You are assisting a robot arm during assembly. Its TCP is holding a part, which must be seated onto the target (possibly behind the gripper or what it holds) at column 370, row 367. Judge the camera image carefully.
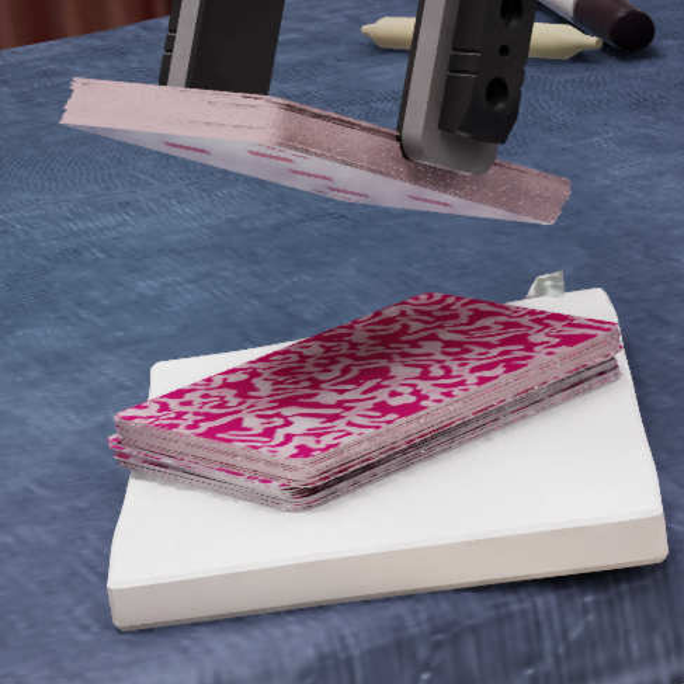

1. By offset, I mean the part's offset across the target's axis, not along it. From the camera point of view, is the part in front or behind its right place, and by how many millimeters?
Behind, 6.0 mm
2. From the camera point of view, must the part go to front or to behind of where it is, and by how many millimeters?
To front, 6.0 mm
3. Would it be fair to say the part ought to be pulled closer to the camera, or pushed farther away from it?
pulled
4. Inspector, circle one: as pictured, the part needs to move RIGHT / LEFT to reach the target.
Right
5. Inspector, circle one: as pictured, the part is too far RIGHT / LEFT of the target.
Left
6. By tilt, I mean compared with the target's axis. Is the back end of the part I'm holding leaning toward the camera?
No.
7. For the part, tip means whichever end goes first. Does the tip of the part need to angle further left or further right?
Further right
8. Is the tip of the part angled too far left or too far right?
Too far left
